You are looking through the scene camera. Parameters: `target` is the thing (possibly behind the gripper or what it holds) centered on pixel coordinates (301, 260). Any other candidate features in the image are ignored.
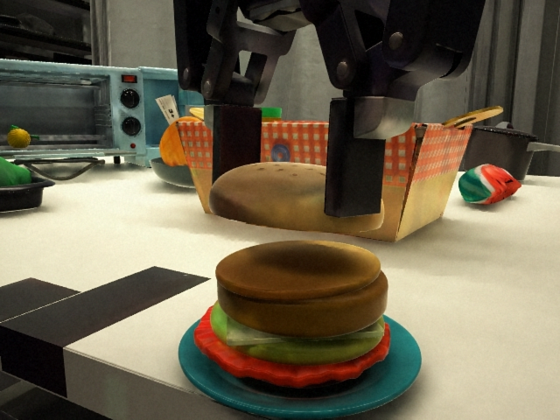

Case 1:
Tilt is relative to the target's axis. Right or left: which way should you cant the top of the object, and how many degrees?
Left, 4.6 degrees

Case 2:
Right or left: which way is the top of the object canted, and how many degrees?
Right, 4.6 degrees
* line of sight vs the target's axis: 72.8°
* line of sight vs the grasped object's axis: 82.2°
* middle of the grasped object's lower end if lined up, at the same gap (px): [302, 219]
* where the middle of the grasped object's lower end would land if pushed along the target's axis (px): [294, 257]
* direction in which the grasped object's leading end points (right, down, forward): [-0.09, 0.99, 0.12]
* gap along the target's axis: 16 mm
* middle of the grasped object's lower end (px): [294, 217]

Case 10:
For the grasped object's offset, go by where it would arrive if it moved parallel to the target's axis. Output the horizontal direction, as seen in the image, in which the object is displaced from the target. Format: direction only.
left

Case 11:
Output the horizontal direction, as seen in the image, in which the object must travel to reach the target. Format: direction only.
right
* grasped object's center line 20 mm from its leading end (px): [299, 167]

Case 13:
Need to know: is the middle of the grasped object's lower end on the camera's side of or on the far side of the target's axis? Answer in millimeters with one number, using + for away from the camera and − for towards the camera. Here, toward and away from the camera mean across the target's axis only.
4

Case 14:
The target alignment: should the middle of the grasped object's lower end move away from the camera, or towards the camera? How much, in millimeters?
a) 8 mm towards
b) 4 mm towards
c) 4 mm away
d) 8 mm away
b
